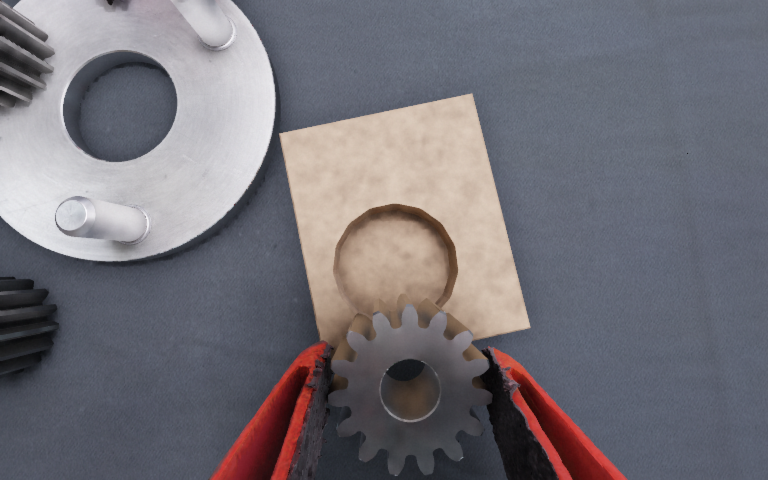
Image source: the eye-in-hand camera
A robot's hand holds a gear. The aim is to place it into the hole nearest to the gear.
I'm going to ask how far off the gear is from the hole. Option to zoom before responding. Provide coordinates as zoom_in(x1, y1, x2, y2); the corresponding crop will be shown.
zoom_in(200, 50, 630, 480)
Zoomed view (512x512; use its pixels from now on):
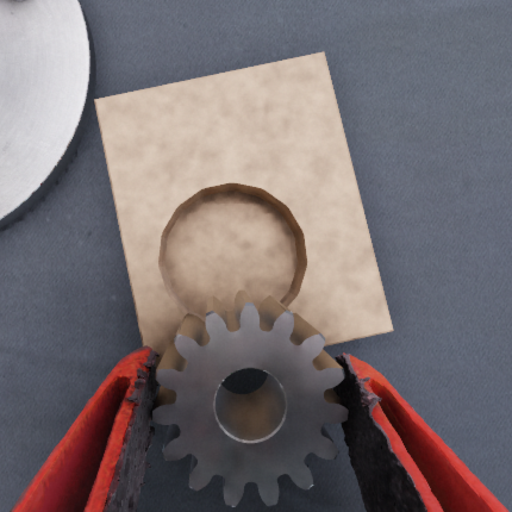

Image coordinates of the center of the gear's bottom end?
(242, 366)

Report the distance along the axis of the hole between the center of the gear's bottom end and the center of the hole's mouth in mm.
Can't tell exactly from nearly end-on: about 1 to 13 mm. A side view would help.

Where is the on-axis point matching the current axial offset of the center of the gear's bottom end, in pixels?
(233, 256)

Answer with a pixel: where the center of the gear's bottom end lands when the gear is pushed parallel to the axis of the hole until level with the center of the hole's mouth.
(241, 363)

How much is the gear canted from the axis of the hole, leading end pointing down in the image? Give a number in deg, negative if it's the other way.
-1

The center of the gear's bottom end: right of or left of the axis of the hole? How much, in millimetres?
2 mm right

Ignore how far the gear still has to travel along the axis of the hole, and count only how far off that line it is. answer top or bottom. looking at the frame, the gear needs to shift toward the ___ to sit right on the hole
top

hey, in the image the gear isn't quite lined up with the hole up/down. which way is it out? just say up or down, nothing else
down

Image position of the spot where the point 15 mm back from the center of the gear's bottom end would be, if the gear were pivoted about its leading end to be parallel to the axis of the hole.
(246, 385)

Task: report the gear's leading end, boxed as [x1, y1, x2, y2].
[167, 290, 317, 443]

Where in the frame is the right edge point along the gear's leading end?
(317, 366)

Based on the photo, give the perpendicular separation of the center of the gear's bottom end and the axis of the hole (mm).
31
